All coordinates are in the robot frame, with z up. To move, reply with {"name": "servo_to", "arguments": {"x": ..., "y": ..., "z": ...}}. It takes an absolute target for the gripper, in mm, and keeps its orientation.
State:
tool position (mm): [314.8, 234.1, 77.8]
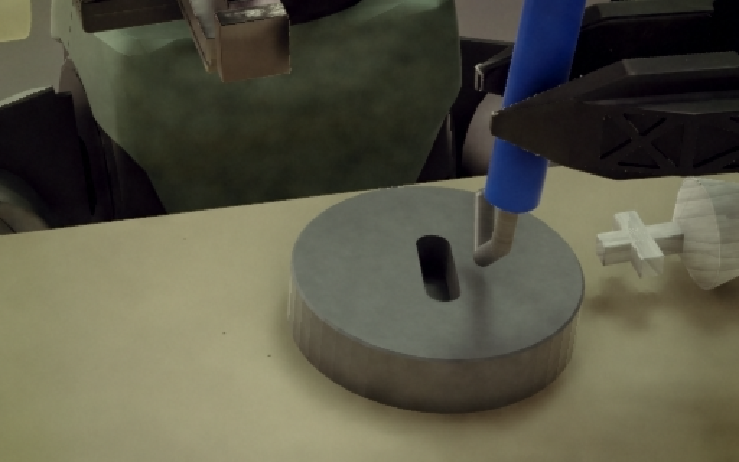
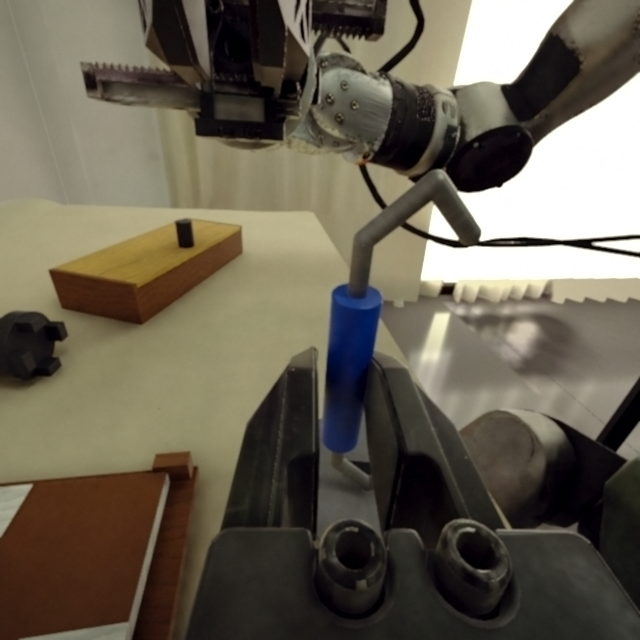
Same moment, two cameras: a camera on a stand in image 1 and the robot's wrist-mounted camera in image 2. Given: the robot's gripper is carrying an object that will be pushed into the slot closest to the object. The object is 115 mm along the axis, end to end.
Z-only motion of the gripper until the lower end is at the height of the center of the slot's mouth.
{"name": "servo_to", "arguments": {"x": 314.8, "y": 234.1, "z": 74.6}}
